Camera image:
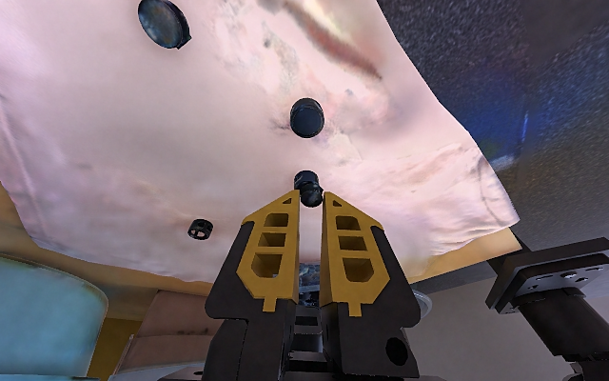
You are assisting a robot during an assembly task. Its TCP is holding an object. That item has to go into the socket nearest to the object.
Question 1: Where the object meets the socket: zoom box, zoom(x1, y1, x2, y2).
zoom(260, 130, 360, 230)
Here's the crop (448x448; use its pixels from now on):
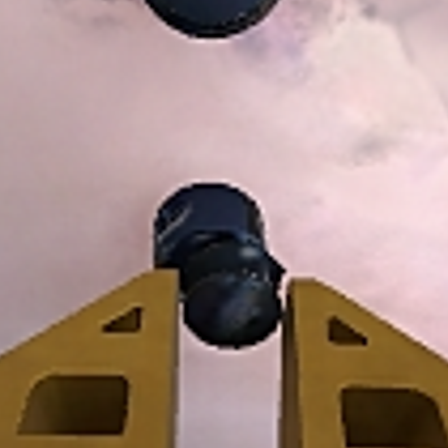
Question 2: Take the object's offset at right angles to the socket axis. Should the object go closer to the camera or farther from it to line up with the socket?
Farther
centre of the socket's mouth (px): (210, 270)
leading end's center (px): (232, 277)
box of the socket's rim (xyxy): [163, 234, 258, 303]
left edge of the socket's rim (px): (163, 273)
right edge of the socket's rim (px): (258, 267)
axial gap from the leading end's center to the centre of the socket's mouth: 0.32 cm
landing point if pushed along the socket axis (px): (231, 261)
